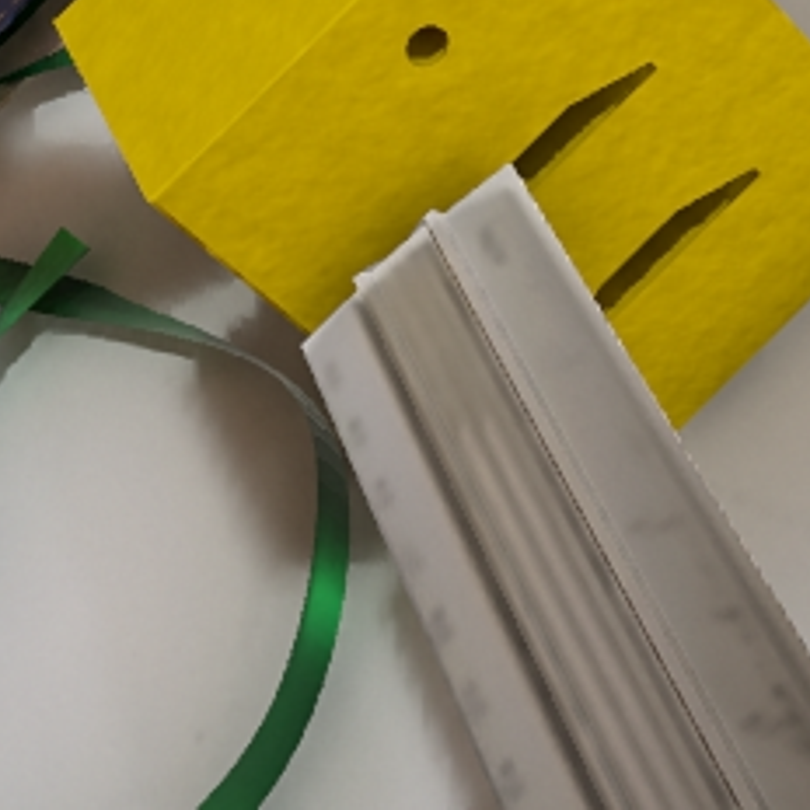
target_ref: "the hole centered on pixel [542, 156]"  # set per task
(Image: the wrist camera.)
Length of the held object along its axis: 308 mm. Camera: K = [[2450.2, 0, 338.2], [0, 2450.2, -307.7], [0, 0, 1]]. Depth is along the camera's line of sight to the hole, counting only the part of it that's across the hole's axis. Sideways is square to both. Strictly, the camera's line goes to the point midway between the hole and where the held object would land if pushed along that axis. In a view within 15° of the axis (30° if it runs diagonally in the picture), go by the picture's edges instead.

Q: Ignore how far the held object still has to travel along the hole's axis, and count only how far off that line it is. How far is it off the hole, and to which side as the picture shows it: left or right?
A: 19.5 mm to the left
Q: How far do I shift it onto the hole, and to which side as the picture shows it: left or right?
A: 19.5 mm to the right
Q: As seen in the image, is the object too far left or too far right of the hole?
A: Too far left
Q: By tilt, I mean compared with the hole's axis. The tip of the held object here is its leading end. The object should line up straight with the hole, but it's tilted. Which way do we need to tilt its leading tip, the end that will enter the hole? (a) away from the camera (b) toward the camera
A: a
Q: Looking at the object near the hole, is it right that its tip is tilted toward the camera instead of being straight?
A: Yes
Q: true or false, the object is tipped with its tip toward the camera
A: true
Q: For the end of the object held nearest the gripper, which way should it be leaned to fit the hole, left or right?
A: right
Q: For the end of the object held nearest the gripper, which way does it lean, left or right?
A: left
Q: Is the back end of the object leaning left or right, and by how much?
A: Left, 5°
